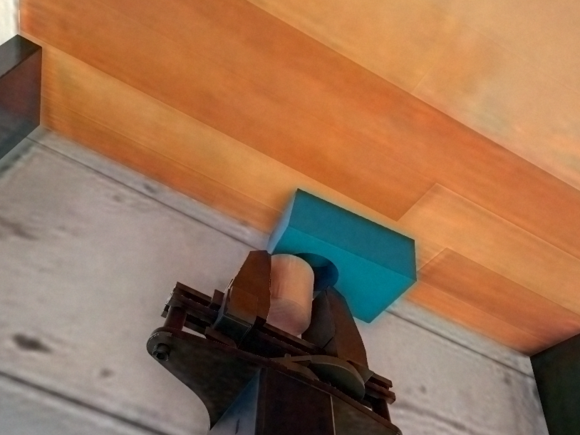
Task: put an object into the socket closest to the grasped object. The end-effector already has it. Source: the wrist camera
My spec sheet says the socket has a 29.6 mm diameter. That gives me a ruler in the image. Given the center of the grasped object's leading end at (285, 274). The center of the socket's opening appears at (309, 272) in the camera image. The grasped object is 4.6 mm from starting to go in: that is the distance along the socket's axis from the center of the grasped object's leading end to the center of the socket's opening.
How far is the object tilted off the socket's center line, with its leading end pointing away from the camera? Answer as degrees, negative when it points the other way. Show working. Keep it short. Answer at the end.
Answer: If it were straight, the object would be seen about 51° from end-on
It's seen about 45° from end-on
Its tail end leans 51 - 45 = 6° closer to the camera, so its leading end points farther from the camera
=> 6
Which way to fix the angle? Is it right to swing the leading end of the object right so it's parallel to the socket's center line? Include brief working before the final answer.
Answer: Leading end at (285, 274)
20 mm back along its center line: (281, 304)
If it were straight, that would be at (278, 306)
The difference has a component of 2.4 px right
At about 2.12 px/mm, that's 2.4 / 2.12 = 1.1 mm
Its tail end leans asin(1.1 / 20) = 3° that way, so its leading end points left
=> yes
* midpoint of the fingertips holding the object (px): (286, 284)
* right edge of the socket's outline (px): (338, 278)
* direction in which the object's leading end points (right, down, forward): [0.14, -0.62, 0.77]
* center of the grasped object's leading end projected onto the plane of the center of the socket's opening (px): (287, 267)
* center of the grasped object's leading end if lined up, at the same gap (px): (308, 279)
